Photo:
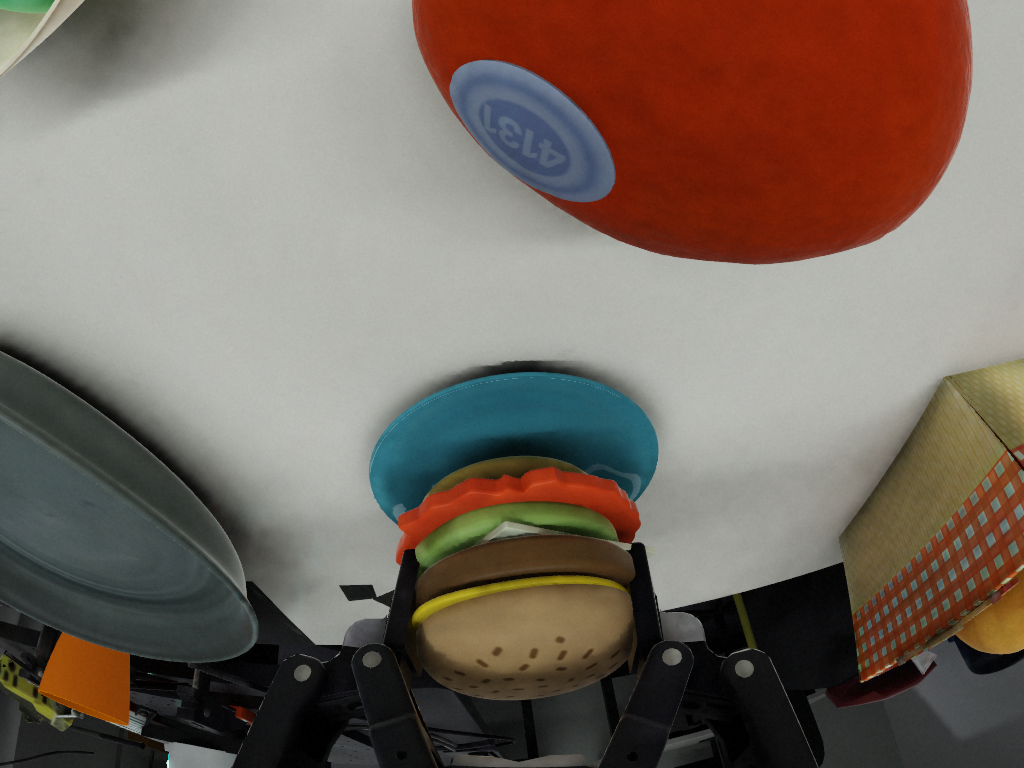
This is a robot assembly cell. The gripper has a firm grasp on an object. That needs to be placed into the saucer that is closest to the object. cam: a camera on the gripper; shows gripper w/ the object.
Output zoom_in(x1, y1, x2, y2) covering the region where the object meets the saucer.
zoom_in(190, 208, 750, 768)
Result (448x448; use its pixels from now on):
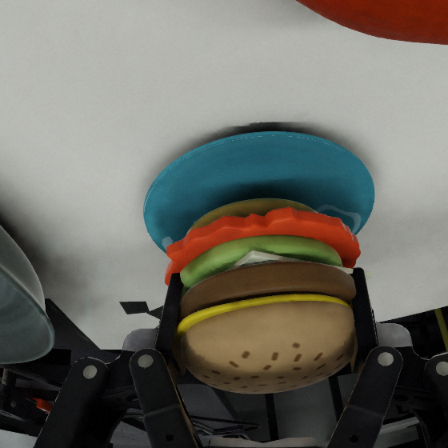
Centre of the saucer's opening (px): (263, 220)
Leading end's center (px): (256, 237)
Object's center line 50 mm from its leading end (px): (269, 347)
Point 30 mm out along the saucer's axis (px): (272, 282)
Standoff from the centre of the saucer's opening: 3.2 mm
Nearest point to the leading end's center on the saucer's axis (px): (264, 226)
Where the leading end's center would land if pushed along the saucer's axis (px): (255, 231)
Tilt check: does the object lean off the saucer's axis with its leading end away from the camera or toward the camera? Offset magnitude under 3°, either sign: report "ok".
ok
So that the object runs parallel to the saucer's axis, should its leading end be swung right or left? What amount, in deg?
0°
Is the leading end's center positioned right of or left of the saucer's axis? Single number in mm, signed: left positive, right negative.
4.2
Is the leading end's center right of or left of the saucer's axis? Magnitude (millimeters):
Left, 4.2 mm
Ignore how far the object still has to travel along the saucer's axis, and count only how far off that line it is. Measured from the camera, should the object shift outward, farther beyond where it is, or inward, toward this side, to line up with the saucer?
Inward
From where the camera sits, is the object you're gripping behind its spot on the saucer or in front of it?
Behind
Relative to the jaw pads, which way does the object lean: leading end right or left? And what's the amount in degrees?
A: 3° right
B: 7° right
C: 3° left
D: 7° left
D
